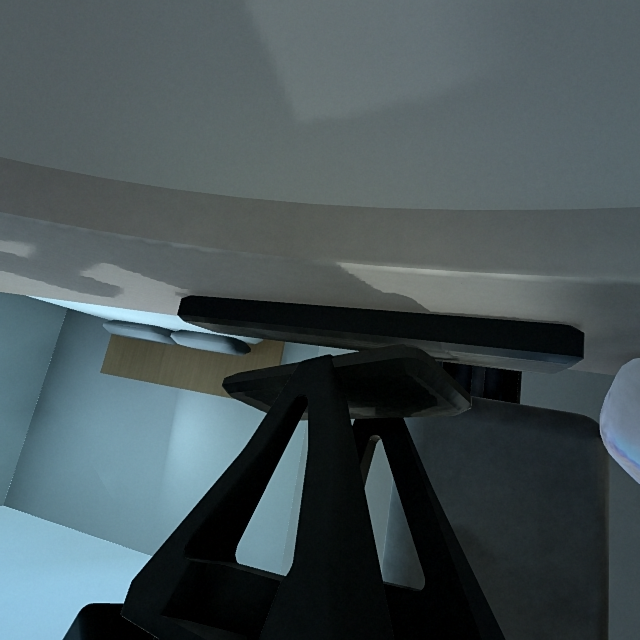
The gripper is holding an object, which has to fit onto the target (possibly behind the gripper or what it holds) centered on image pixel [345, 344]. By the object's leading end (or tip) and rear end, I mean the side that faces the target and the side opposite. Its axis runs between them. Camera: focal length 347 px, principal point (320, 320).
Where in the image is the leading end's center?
(333, 380)

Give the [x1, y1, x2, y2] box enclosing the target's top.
[174, 319, 583, 375]

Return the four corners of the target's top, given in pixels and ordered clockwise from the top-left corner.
(174, 319), (583, 365), (554, 375), (217, 333)

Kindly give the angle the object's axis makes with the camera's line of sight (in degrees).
69 degrees

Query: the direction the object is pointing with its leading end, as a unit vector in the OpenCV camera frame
[0.19, -0.85, 0.50]

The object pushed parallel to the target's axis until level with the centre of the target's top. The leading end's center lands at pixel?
(338, 346)

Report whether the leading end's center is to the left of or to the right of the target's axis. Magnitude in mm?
left, 2.4 mm

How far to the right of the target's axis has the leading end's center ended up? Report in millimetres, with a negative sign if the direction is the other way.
-2.4

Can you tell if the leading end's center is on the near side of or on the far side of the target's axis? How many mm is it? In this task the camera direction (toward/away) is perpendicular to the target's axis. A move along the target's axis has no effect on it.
Hard to tell from this view: probably between 1.0 mm to the near side and 10.0 mm to the far side. A closer look or another angle would help.

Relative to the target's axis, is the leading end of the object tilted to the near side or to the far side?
far side

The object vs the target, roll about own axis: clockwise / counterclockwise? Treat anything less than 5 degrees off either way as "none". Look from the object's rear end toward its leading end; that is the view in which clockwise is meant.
counterclockwise

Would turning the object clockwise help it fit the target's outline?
Yes.
